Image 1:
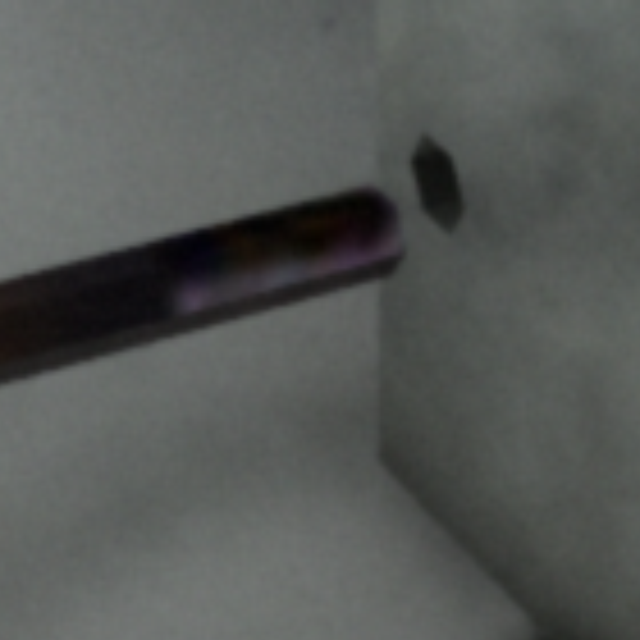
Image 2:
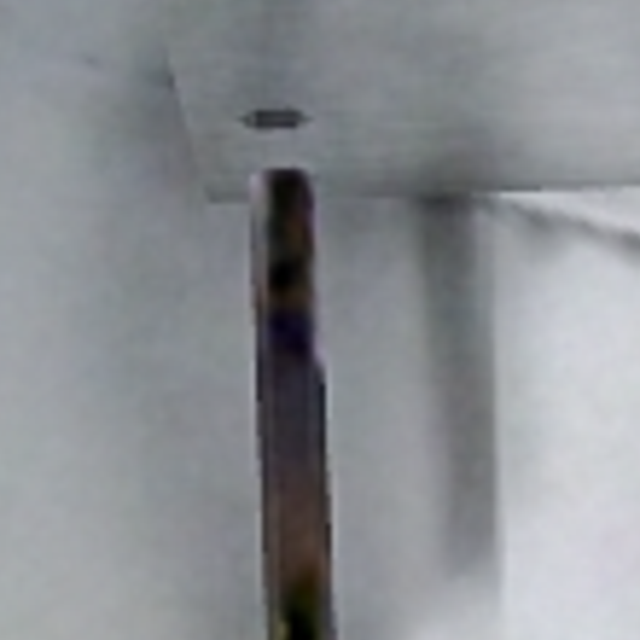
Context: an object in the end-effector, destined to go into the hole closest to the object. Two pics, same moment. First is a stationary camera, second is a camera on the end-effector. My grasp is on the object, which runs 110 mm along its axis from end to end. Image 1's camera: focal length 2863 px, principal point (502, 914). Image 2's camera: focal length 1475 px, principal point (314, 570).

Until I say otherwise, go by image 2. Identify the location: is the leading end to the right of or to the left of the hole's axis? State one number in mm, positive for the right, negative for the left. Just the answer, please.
0
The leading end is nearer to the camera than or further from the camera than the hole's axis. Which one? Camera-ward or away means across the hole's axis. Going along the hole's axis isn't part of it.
further
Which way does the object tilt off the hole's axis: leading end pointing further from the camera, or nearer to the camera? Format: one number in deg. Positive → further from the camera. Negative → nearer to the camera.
4
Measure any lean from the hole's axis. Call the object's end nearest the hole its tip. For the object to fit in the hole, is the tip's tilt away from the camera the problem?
Yes
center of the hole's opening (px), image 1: (437, 184)
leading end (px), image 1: (382, 229)
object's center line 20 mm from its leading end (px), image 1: (84, 310)
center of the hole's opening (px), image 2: (275, 119)
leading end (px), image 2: (282, 176)
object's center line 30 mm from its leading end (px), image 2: (296, 553)
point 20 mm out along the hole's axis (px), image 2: (284, 375)
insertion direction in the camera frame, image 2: [-0.04, -1.00, -0.01]
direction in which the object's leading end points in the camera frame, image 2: [-0.04, -1.00, 0.07]
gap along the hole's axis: 4 mm
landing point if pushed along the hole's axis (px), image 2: (280, 125)
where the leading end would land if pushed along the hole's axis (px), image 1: (440, 210)
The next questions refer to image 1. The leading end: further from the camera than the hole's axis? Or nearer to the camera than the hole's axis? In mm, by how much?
further, 1 mm
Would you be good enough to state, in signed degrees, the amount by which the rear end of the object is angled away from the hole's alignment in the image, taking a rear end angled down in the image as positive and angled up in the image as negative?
-3°
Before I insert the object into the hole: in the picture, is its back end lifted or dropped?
Lifted
